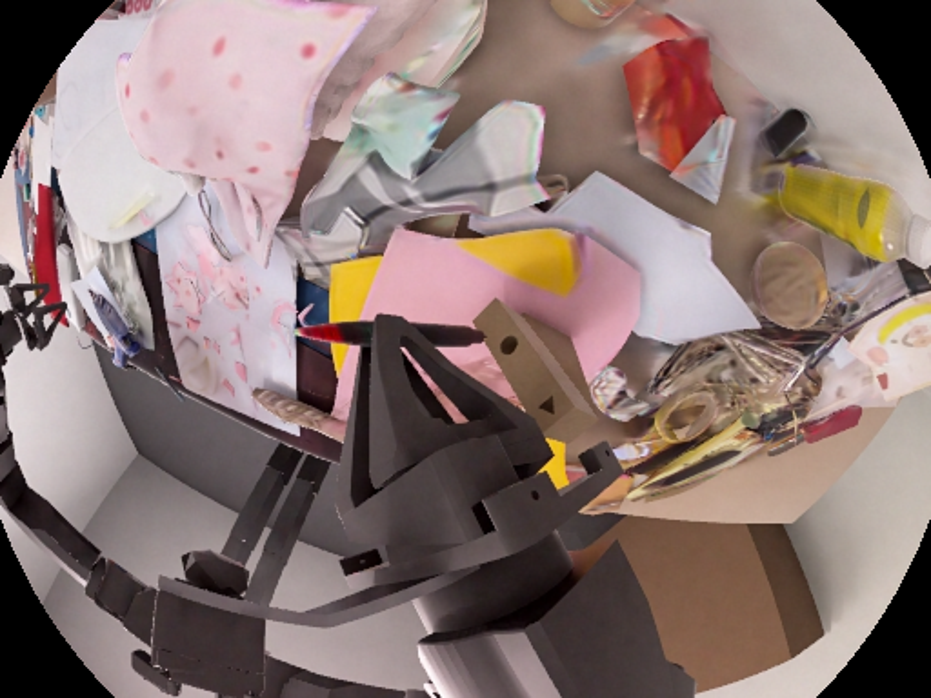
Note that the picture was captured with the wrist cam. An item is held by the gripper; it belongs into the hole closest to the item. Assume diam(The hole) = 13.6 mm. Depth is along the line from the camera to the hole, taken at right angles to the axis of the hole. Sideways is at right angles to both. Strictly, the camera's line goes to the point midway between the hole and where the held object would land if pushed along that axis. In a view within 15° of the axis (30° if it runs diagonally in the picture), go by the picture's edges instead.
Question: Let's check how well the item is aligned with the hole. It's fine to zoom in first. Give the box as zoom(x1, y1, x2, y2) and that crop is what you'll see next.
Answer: zoom(380, 230, 570, 420)
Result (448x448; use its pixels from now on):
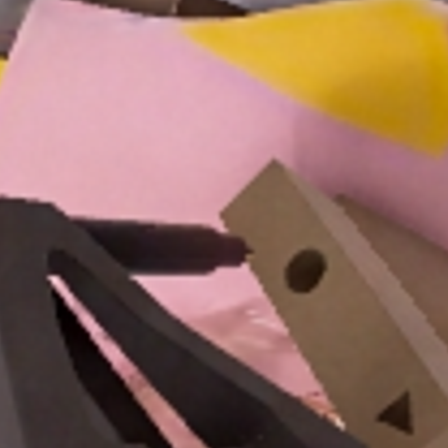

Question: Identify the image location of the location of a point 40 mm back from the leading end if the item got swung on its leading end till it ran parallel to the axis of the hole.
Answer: (140, 185)

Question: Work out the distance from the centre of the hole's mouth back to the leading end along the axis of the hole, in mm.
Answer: 22.3 mm

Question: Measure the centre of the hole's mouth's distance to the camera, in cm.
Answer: 22.2 cm

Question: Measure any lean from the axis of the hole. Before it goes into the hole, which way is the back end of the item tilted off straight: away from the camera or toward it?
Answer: The back end is tilted 11.6° toward the camera.

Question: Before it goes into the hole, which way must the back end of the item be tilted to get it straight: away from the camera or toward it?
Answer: The back end must be tilted 11.6° away from the camera.

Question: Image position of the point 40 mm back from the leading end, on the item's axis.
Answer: (137, 247)

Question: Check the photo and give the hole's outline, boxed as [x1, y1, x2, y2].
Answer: [285, 247, 325, 294]

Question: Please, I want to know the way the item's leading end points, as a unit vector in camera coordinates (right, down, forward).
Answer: [0.66, -0.01, 0.75]

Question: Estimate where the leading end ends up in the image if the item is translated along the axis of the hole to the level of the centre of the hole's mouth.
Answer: (301, 281)

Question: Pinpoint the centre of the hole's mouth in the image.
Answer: (305, 270)

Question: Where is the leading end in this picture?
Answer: (251, 251)

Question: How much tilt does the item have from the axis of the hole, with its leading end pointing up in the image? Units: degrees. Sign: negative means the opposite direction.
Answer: 17.2

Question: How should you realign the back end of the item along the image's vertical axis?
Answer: Tilt it up
